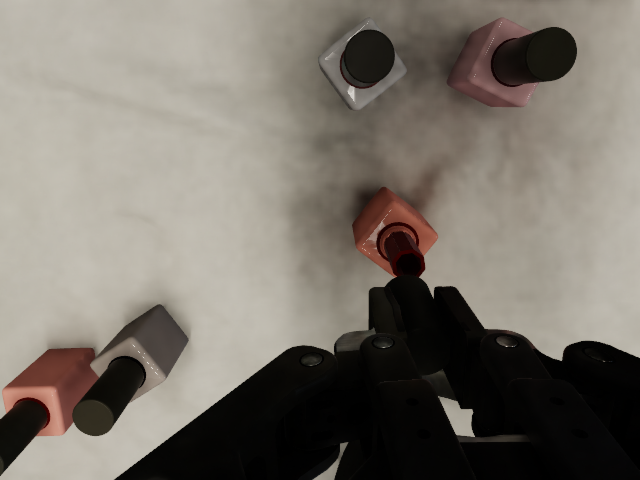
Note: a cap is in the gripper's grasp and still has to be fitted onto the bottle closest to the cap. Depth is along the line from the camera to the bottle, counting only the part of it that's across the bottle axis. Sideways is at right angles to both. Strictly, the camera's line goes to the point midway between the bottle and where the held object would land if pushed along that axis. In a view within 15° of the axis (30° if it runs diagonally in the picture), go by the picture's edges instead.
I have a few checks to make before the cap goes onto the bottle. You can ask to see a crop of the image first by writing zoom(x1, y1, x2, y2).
zoom(310, 200, 470, 360)
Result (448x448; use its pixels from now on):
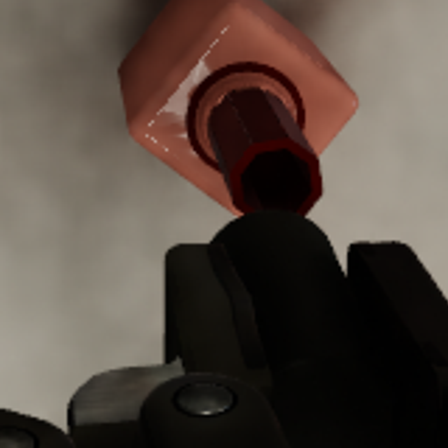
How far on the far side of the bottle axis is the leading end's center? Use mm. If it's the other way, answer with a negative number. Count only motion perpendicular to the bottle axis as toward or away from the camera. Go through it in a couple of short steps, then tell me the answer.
Leading end at [267, 268], bottle at [276, 183]
Gap along the axis ≈ 12.4 mm
Pushed straight on, it lands at [254, 235]
Its miss has a component of 39.9 px to the far side
Scale that way ≈ 7.12 px/mm
Offset = 39.9 / 7.12 = 5.6 mm
Final answer: +5.6
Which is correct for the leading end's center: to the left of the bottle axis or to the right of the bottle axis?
left
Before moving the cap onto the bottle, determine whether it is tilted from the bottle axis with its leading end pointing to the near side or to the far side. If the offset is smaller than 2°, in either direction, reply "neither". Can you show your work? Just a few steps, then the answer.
Leading end at [267, 268]
30 mm back along its center line: [312, 401]
If it were straight, that would be at [308, 370]
The difference has a component of 30.9 px to the far side
At about 8.7 px/mm, that's 30.9 / 8.7 = 3.6 mm
Its rear end leans asin(3.6 / 30) = 7° that way, so its leading end points to the near side
Final answer: near side
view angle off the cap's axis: 29°
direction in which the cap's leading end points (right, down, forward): [0.00, -0.37, 0.93]
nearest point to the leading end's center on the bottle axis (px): [291, 213]
